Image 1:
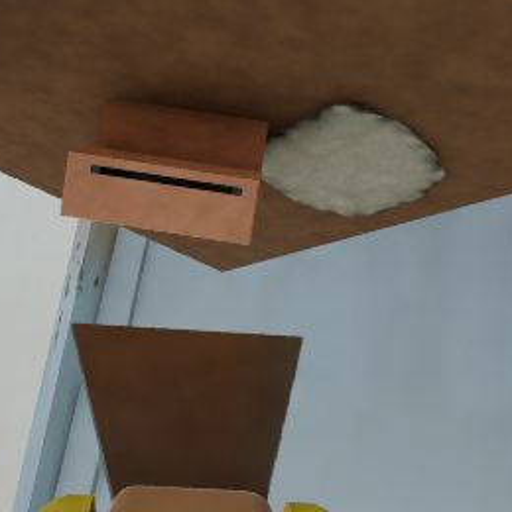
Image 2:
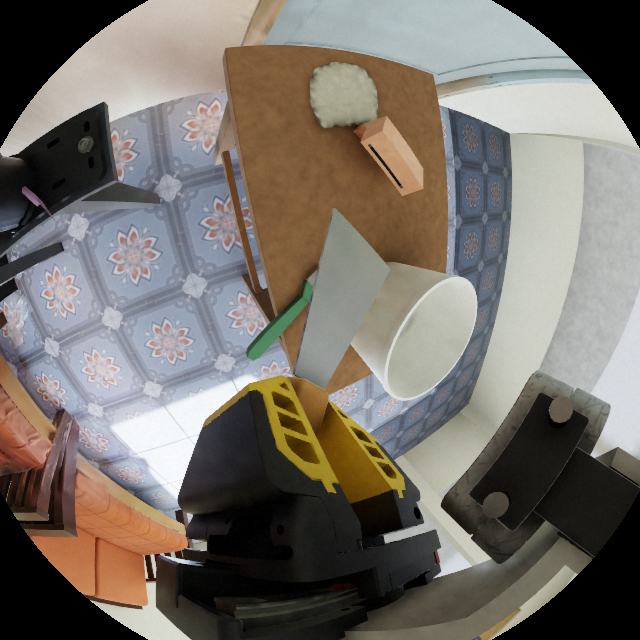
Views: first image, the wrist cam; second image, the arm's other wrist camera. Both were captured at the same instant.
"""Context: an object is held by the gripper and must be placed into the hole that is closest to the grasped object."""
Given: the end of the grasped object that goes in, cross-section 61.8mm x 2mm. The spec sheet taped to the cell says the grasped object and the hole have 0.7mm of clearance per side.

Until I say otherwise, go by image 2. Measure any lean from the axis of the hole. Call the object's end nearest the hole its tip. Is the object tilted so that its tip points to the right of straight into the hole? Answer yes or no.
yes
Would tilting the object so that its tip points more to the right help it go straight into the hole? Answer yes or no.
no
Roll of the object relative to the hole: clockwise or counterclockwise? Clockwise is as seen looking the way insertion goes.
Counterclockwise
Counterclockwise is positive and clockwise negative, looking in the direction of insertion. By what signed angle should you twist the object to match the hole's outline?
-4.3°
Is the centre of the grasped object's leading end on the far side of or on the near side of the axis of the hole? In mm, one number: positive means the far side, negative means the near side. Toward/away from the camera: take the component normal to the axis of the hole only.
-38.0
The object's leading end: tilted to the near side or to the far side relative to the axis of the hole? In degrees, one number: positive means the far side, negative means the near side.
4.0
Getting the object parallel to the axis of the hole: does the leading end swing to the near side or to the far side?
Near side
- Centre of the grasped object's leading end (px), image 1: [187, 332]
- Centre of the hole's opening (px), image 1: [165, 180]
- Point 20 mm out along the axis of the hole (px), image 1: [159, 184]
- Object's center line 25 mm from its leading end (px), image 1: [187, 362]
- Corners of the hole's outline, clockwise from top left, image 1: [100, 166], [233, 187], [232, 194], [99, 173]
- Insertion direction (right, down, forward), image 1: [0.06, -0.03, 1.00]
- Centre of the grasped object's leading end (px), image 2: [364, 240]
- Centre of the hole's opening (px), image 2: [386, 167]
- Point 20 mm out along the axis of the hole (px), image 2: [384, 175]
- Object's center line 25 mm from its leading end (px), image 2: [354, 267]
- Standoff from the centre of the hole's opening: 158.8 mm
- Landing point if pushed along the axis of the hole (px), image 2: [388, 139]
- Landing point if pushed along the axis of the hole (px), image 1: [223, 239]
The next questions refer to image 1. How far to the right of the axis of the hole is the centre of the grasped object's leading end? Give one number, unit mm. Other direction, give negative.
26.7
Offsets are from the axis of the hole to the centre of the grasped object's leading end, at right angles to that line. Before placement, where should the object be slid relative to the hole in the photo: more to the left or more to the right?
It should be slid more to the left.
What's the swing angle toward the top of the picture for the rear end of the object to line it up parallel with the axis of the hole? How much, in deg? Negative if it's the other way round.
0.5
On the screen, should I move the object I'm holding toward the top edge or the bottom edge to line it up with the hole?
top
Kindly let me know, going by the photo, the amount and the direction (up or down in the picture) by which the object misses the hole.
Down, 27.4 mm
